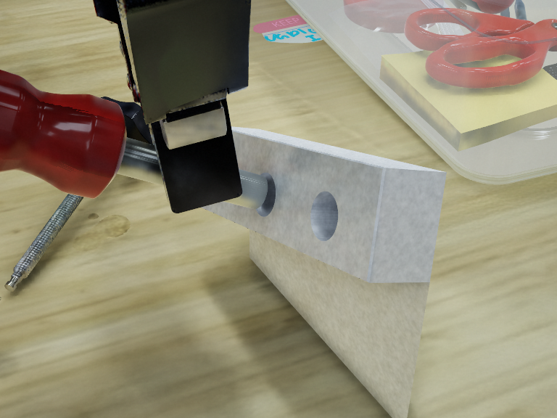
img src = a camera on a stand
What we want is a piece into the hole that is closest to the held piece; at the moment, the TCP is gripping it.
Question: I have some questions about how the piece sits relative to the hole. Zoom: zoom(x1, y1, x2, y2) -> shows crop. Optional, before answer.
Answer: zoom(210, 140, 310, 240)
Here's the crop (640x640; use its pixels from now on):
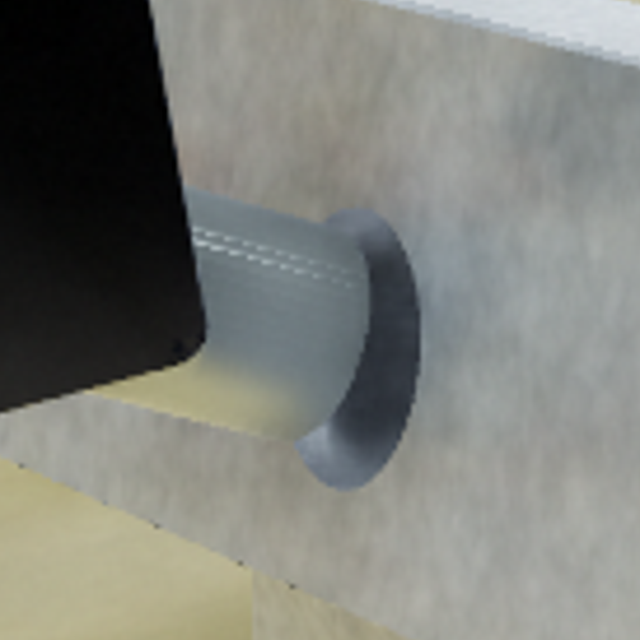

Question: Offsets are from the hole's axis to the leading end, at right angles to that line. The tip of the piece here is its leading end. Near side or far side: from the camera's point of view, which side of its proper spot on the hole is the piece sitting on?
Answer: Near side

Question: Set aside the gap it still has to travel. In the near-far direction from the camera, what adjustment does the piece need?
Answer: Move it farther from the camera.

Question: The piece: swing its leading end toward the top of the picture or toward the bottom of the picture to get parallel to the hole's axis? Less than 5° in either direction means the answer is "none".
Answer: up

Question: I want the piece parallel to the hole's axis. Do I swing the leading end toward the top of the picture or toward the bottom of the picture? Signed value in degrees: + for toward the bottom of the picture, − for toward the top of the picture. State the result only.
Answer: -11
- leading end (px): [319, 338]
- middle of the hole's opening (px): [348, 348]
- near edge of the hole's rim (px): [420, 352]
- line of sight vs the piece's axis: 64°
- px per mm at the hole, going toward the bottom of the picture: 19.9
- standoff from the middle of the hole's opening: 0.21 cm
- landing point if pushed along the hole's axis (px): [356, 339]
